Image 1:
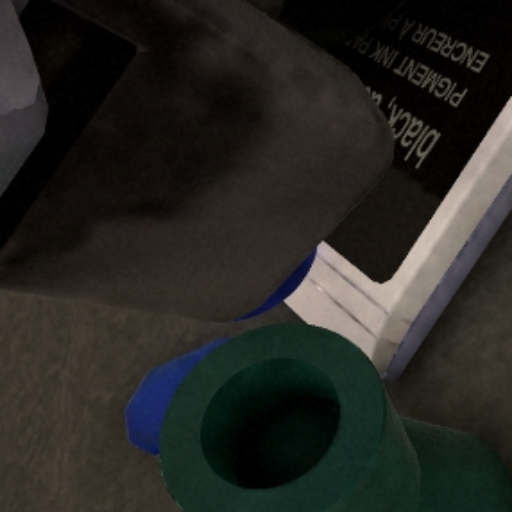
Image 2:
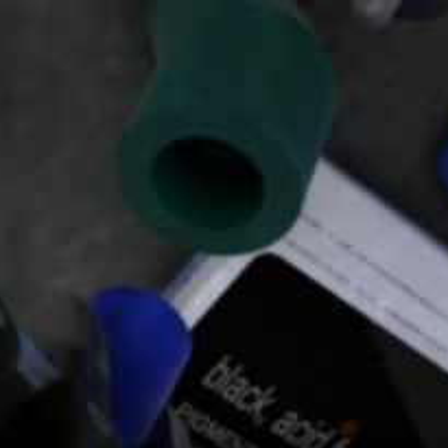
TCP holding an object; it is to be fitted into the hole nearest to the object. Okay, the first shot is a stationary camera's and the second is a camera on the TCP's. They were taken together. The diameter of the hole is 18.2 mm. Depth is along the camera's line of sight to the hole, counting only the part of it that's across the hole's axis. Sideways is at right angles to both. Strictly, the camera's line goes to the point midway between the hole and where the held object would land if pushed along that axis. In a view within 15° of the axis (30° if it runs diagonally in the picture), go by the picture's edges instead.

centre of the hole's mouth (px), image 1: (270, 420)
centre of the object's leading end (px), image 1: (235, 247)
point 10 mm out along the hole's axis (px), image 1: (239, 384)
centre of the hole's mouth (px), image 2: (206, 184)
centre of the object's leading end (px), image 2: (137, 330)
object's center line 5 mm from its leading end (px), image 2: (125, 352)
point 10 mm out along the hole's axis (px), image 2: (188, 227)
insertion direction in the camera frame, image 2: [0.34, -0.73, 0.59]
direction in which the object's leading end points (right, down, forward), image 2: [0.40, -0.66, 0.64]
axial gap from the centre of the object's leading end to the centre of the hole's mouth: 25.1 mm
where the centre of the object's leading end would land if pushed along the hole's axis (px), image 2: (184, 219)
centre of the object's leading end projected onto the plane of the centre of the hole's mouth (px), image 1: (311, 367)

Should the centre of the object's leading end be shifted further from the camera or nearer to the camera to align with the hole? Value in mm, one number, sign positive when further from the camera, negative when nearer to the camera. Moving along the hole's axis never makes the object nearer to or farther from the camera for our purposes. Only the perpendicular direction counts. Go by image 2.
-8.7

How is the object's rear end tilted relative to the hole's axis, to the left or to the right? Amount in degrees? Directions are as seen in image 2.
4.8 degrees left

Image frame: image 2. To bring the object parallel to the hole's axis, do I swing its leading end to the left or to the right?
left

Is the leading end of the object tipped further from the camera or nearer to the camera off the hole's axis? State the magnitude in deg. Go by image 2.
4.4 degrees further

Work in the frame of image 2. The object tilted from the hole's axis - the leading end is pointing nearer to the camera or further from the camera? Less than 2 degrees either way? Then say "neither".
further
